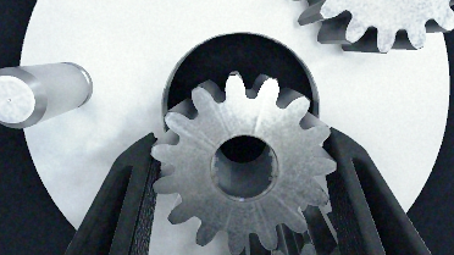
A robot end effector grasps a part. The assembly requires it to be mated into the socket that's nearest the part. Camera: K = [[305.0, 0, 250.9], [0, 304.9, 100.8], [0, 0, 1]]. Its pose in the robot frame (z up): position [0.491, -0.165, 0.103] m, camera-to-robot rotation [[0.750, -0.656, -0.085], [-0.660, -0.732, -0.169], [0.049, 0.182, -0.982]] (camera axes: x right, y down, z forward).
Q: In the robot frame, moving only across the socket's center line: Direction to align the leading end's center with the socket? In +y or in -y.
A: +y
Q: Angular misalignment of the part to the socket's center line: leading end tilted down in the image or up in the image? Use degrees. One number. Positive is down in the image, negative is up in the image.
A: 4
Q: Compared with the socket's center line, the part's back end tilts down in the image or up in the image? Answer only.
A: up
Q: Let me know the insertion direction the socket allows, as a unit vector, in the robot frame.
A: [0.00, 0.00, -1.00]
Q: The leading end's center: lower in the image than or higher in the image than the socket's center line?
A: lower
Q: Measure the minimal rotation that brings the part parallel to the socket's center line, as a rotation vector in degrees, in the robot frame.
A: [3, -2, 0]
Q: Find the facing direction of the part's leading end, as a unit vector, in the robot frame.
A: [-0.04, -0.05, -1.00]
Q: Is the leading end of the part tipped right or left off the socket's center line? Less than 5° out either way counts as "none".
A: none
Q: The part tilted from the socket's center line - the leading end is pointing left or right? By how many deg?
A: 0°
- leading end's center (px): [242, 139]
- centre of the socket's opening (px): [241, 112]
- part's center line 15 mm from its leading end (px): [243, 153]
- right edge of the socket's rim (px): [319, 112]
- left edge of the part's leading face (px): [173, 140]
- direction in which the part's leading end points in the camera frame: [-0.04, -0.12, 0.99]
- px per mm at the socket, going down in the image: 3.1
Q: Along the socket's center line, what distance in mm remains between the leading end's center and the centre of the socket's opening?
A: Unclear from nearly end-on: probably 0 to 8 mm. A look from the side would help.
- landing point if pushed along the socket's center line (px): [242, 135]
